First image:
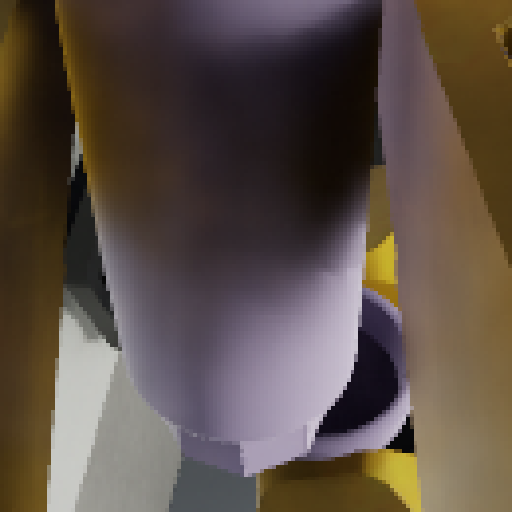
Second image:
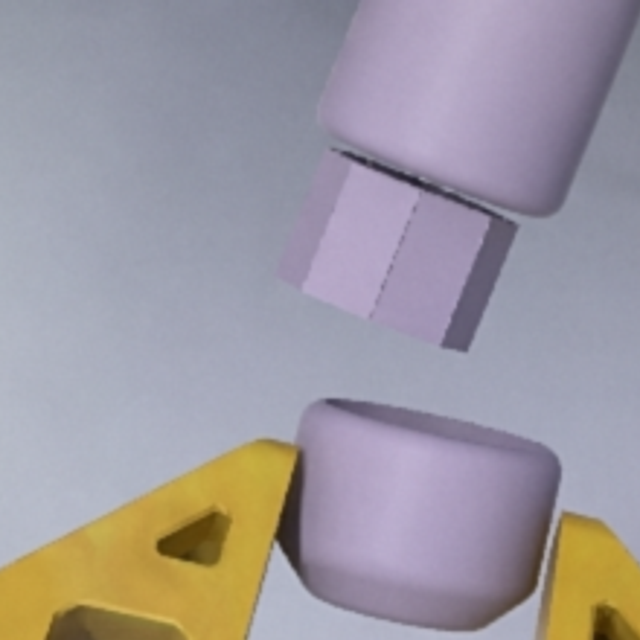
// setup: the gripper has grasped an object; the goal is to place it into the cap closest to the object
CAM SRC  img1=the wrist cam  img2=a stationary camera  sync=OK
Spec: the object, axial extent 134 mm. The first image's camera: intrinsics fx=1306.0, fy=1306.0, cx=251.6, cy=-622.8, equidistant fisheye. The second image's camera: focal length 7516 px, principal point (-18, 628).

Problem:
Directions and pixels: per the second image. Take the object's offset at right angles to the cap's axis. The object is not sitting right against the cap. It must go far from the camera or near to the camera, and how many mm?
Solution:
Near to the camera, by 8.2 mm.
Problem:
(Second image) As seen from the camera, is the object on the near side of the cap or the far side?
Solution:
far
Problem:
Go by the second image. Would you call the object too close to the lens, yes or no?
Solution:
No
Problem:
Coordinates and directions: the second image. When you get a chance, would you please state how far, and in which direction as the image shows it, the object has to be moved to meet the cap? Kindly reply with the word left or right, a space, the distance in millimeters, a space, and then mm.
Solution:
right 7.0 mm
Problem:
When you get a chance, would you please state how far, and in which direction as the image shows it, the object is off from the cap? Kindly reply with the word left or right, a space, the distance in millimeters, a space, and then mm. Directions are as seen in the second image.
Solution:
left 7.0 mm
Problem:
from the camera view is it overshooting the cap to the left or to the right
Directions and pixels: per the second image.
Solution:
to the left
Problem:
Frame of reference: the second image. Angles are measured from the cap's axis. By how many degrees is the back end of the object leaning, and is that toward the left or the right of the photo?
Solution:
10°, toward the right.
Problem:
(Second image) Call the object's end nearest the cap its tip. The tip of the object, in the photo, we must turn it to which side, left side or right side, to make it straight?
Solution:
right
